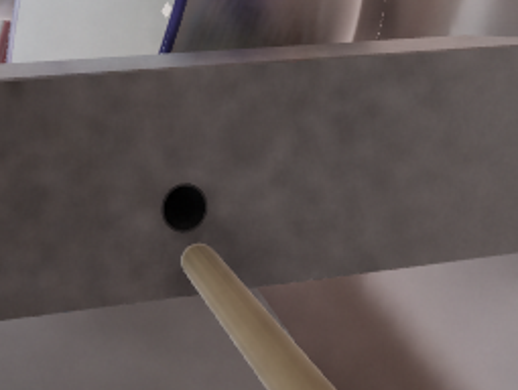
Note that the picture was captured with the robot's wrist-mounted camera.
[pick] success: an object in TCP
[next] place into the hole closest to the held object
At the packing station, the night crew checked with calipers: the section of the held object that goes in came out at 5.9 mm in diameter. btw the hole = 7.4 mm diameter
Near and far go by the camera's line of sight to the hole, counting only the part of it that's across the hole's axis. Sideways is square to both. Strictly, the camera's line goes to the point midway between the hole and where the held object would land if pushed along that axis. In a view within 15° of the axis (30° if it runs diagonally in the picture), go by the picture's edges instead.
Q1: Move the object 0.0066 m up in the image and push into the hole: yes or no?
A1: No. Tilt the object's tail end 10° up in the image and 6° away from the camera, pivoting on its leading end. Then make that move, and slide it straight in.
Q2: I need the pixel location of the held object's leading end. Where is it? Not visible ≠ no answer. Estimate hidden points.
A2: (196, 257)
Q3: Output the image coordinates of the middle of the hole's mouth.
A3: (184, 208)
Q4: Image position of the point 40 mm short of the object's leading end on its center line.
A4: (270, 351)
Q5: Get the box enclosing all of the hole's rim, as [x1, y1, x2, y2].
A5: [163, 185, 205, 230]
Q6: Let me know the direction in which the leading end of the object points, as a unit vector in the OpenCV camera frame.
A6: [-0.19, -0.26, 0.95]
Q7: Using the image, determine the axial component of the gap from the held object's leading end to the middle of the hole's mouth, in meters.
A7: 0.0116 m
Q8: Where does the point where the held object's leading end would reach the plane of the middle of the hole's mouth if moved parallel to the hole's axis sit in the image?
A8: (169, 244)
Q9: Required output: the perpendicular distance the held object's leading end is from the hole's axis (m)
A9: 0.0066 m
